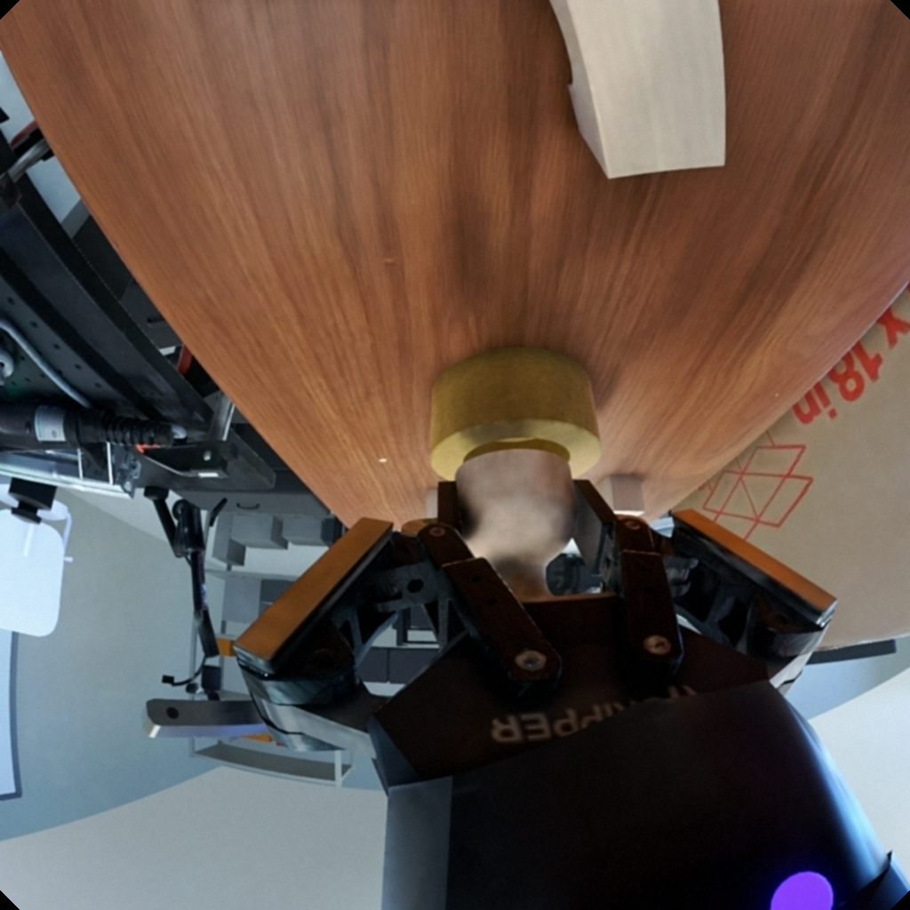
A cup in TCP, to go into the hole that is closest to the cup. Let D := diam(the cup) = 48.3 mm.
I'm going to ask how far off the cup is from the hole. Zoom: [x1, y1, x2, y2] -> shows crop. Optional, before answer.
[280, 270, 660, 650]
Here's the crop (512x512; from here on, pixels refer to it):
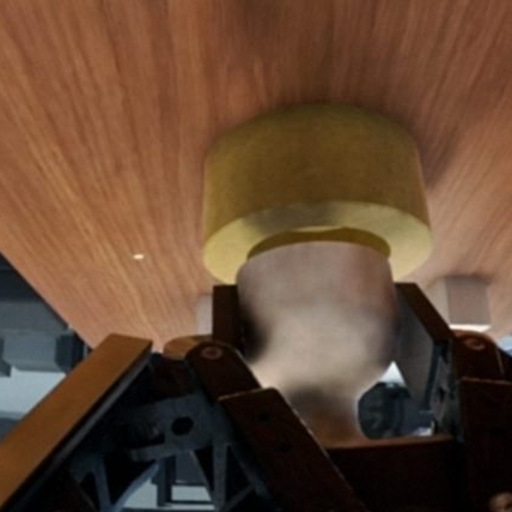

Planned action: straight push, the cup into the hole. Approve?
Not yet. Shift the cup 2 mm right and 28 mm away from the camera. Then push it straight in.
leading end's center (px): (313, 275)
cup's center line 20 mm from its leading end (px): (317, 340)
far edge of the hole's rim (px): (320, 285)
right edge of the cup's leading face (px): (391, 269)
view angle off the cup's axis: 67°
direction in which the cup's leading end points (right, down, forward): [-0.01, -0.90, 0.44]
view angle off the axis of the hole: 67°
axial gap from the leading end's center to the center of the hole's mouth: 17 mm
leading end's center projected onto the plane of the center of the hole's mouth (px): (310, 223)
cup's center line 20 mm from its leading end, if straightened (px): (317, 341)
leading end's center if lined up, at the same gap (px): (321, 305)
